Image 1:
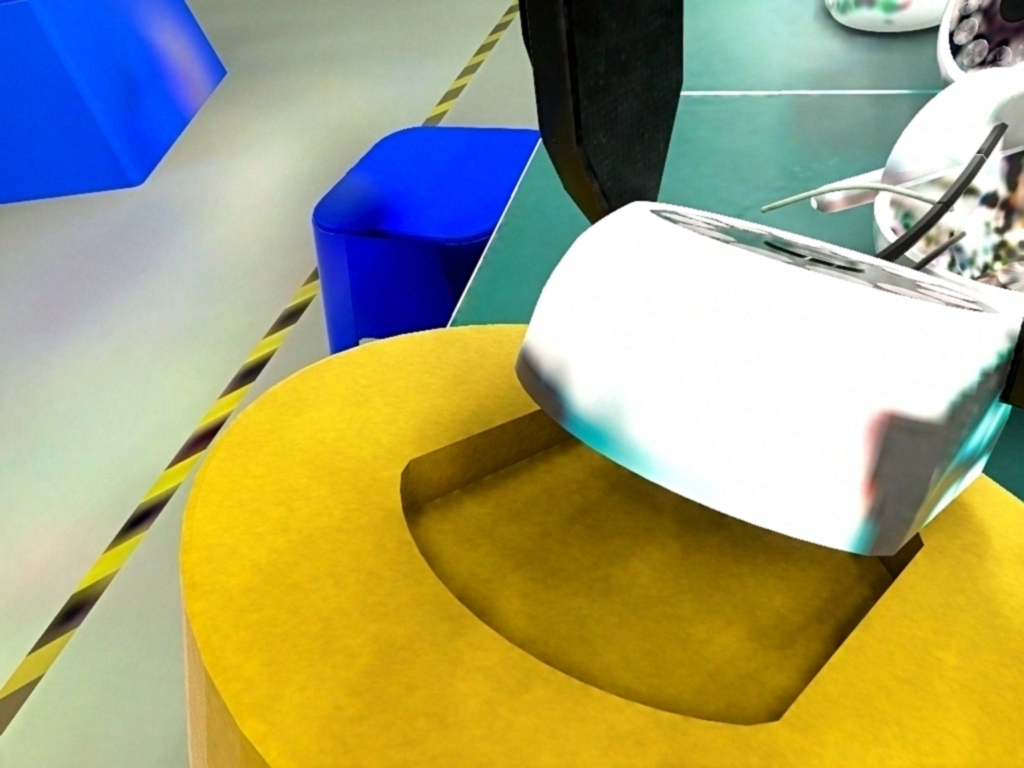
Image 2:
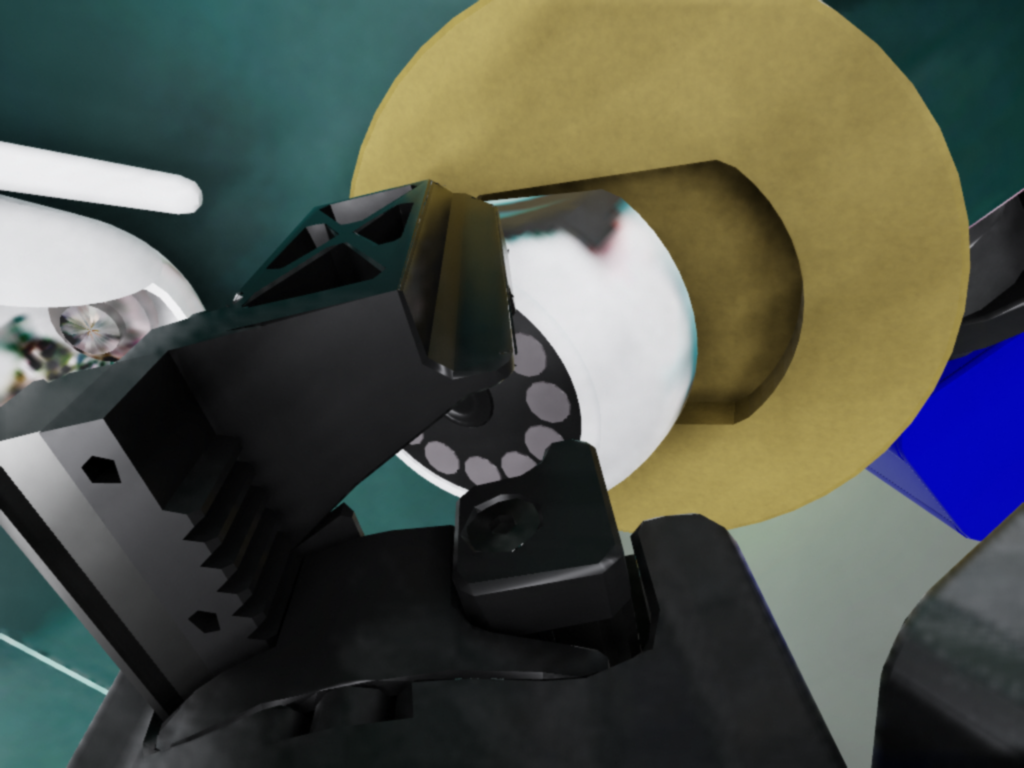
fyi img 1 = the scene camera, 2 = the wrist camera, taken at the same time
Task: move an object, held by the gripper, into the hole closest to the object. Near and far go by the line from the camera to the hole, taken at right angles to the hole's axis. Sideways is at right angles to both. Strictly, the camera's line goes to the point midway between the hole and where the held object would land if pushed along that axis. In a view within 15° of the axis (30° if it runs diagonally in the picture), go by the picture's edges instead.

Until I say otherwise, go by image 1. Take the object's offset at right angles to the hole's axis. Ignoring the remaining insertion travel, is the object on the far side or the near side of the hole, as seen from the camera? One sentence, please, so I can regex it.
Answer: It is on the far side.
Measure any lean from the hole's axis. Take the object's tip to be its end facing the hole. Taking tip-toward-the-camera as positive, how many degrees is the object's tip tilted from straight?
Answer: 8 degrees
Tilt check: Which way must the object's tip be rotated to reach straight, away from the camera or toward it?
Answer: The tip must be rotated 8° away from the camera.
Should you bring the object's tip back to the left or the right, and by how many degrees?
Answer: The right, 3°
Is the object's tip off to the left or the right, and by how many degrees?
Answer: The left, 3°
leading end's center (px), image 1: x=750, y=423
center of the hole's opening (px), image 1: x=667, y=502
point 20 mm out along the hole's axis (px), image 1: x=700, y=390
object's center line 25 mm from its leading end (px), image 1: x=804, y=280
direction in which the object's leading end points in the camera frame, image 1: [-0.24, 0.91, 0.33]
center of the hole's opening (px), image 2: x=610, y=313
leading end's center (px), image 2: x=521, y=329
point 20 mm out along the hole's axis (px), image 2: x=591, y=354
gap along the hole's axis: 9.2 mm
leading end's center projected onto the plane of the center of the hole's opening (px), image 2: x=533, y=312
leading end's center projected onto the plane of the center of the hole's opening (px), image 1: x=735, y=469
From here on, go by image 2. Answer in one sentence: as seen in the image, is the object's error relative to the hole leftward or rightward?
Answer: Its error is leftward.
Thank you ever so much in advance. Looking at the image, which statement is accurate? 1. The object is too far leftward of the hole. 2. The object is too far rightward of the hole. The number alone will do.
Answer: 1
